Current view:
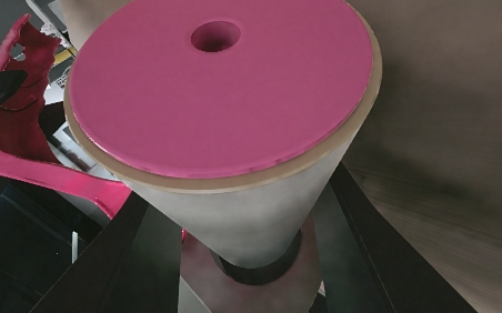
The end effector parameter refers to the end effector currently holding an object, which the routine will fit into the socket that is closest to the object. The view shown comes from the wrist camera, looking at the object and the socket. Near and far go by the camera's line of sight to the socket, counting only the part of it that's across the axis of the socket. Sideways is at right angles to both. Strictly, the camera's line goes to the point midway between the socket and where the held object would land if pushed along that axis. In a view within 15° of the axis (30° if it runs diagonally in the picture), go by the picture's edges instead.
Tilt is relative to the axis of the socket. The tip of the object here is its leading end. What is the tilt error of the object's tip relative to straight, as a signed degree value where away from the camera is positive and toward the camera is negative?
+7°

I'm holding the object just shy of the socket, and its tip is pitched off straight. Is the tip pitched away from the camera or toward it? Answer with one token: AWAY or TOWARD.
AWAY

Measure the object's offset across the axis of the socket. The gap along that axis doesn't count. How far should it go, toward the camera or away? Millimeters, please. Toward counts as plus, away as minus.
+3.5 mm

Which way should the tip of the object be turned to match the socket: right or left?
Right
